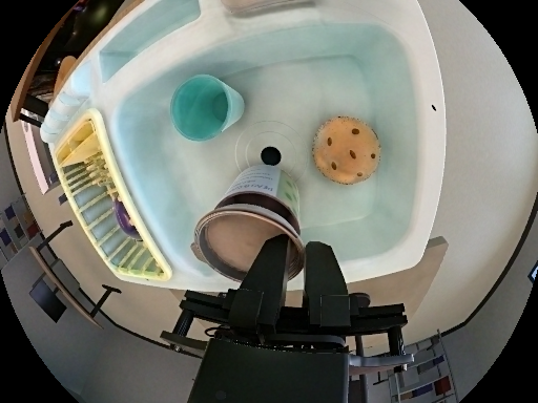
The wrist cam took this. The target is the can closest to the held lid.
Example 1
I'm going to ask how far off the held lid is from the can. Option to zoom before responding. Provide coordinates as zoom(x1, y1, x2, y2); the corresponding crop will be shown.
zoom(160, 150, 360, 350)
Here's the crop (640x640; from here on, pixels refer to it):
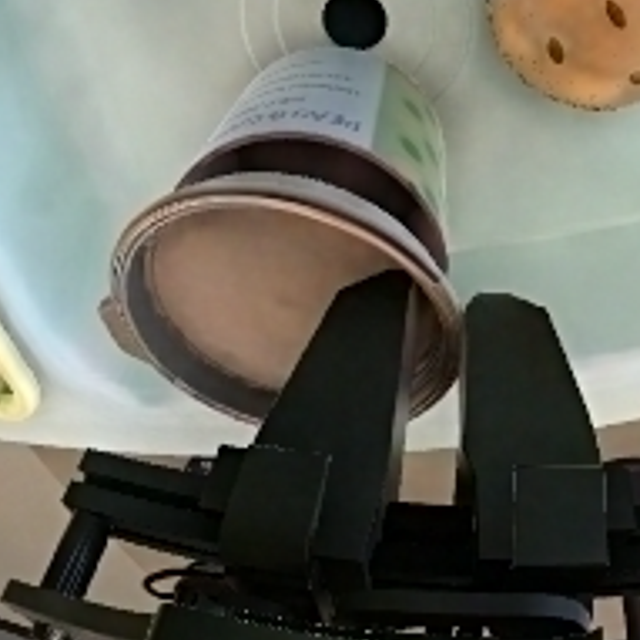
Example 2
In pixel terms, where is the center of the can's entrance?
x=300, y=264
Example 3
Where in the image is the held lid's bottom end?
x=289, y=302
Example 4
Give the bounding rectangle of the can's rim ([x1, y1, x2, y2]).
[170, 139, 438, 360]
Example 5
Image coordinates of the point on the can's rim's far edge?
x=273, y=354
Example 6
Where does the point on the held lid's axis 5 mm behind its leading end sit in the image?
x=283, y=322
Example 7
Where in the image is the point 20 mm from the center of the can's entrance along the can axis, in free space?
x=281, y=327
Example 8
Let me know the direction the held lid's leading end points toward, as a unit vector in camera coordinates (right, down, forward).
[0.16, -0.55, 0.82]
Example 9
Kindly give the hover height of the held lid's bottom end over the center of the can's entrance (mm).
19 mm
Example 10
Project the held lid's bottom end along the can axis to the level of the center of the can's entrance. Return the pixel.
x=307, y=244
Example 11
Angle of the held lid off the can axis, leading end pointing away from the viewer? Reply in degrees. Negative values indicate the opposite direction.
-6
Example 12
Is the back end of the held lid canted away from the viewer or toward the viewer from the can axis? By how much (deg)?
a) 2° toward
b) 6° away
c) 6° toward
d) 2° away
b
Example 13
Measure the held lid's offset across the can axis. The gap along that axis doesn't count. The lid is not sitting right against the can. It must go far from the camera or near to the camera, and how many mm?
Far from the camera, by 6 mm.
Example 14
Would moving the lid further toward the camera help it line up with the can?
No
